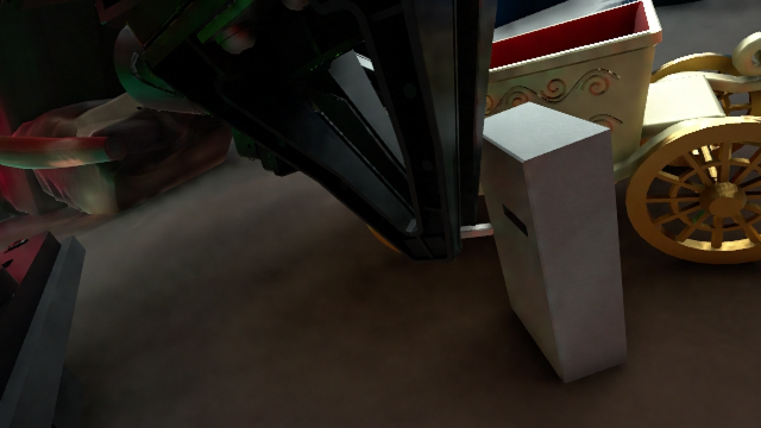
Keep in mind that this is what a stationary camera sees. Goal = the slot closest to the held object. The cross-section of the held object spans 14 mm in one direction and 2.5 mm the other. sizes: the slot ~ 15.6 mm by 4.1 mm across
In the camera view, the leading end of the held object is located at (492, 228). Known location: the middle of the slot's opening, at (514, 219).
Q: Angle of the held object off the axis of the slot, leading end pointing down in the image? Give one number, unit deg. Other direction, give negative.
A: 13
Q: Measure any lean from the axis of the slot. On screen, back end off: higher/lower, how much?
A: Higher, 13°
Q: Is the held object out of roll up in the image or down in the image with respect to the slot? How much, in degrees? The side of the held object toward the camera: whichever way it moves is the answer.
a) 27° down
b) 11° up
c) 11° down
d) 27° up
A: c
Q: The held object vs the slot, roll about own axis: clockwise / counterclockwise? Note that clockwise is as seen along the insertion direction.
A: clockwise
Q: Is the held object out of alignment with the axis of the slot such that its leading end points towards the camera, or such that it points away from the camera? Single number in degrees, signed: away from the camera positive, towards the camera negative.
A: 5
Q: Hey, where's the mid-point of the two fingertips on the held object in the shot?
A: (446, 234)
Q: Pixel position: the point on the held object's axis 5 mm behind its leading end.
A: (474, 230)
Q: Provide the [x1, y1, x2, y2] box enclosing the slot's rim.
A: [502, 203, 528, 237]
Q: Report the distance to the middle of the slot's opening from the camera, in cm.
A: 11.6 cm
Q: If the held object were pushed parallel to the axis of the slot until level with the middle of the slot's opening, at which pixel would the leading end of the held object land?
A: (514, 220)
